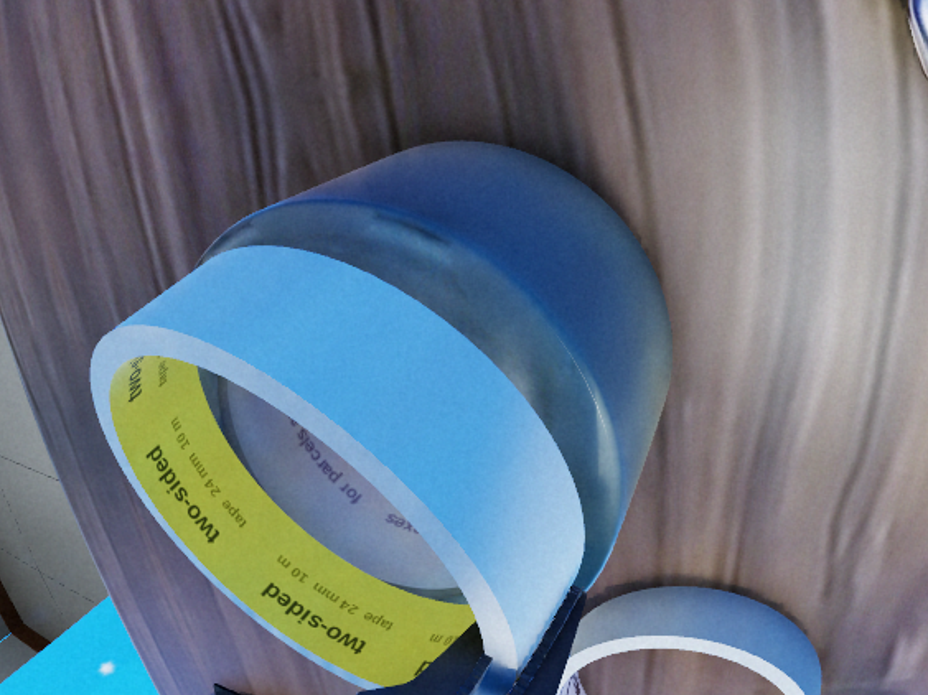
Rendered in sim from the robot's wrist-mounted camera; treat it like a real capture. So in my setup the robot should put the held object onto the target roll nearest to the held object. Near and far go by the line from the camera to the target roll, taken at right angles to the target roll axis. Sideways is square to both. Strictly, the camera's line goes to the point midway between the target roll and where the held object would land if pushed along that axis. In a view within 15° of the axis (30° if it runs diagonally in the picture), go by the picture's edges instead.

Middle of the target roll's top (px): [360, 458]
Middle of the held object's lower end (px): [353, 462]
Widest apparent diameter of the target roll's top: 511 px
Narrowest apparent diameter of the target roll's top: 368 px
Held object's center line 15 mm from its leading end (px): [305, 515]
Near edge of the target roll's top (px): [521, 289]
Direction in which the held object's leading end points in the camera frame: [0.59, -0.51, 0.62]
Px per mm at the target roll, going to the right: 4.5
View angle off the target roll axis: 47°
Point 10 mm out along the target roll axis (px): [335, 482]
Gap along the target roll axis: 14.4 mm
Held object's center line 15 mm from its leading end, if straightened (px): [309, 506]
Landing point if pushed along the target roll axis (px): [389, 425]

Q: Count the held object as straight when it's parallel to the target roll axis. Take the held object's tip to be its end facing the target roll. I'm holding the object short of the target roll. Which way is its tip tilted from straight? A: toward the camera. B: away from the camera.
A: A

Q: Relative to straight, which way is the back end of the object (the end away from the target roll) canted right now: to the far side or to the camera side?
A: Far side

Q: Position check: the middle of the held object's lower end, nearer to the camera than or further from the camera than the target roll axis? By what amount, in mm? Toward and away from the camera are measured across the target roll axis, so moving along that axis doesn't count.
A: 13.4 mm nearer

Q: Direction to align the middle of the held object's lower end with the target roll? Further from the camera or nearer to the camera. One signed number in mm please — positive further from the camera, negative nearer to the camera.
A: 13.4
